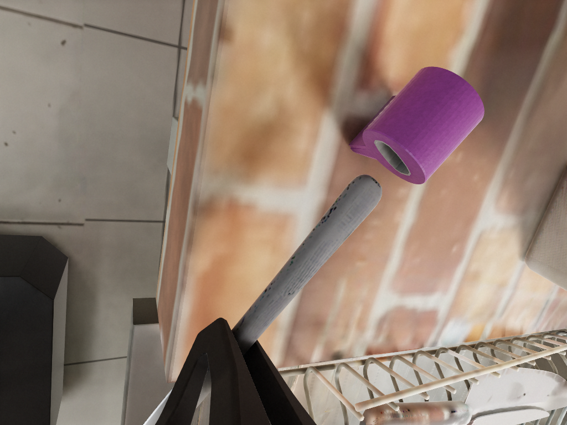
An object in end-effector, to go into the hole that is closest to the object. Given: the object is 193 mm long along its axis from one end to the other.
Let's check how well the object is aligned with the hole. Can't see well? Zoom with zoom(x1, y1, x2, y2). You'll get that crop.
zoom(300, 110, 470, 280)
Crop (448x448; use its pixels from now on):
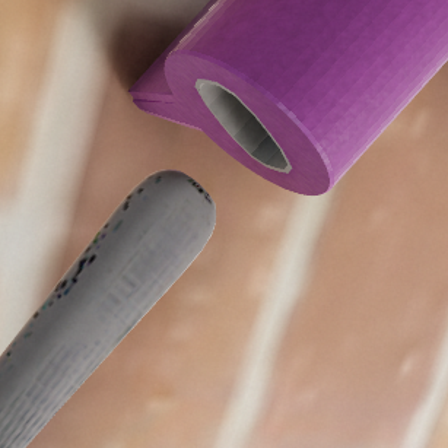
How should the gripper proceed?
Tilt the object's back end 2 degrees to the near side, pivoting on its leading end. Then slide it straight in.
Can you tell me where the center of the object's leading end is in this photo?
(196, 185)
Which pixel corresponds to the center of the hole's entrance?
(243, 126)
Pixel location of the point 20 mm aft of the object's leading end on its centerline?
(111, 285)
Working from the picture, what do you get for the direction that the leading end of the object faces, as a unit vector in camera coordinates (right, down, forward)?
[0.64, -0.77, -0.03]
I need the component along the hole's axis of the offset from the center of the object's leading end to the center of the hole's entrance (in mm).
11.4
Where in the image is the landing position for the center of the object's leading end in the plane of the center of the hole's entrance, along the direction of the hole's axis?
(246, 130)
